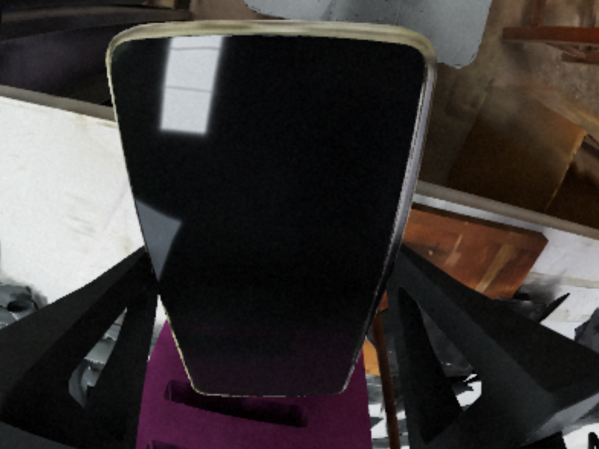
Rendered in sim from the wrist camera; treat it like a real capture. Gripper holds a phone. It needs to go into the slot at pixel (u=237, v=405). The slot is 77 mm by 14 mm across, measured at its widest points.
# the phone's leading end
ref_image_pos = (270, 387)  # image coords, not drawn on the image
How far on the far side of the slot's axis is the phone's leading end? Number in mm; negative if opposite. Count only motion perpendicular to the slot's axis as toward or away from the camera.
8.1

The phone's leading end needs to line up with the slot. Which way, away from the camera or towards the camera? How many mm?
Towards, 8.1 mm

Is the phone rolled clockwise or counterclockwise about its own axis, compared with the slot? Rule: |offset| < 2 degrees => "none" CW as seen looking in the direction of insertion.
Counterclockwise

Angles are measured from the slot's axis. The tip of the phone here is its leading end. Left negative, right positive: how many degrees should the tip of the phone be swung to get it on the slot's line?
-10°

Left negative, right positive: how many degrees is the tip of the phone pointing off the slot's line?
10°

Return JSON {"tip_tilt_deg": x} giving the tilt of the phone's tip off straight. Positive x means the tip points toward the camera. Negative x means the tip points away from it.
{"tip_tilt_deg": -8}

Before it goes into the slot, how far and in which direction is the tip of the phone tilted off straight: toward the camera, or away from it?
8° away from the camera

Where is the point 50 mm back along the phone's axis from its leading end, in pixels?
(270, 337)

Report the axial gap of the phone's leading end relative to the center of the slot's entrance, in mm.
16.7 mm

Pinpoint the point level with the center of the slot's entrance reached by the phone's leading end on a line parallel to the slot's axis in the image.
(264, 401)

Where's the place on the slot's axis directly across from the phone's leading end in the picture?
(241, 392)
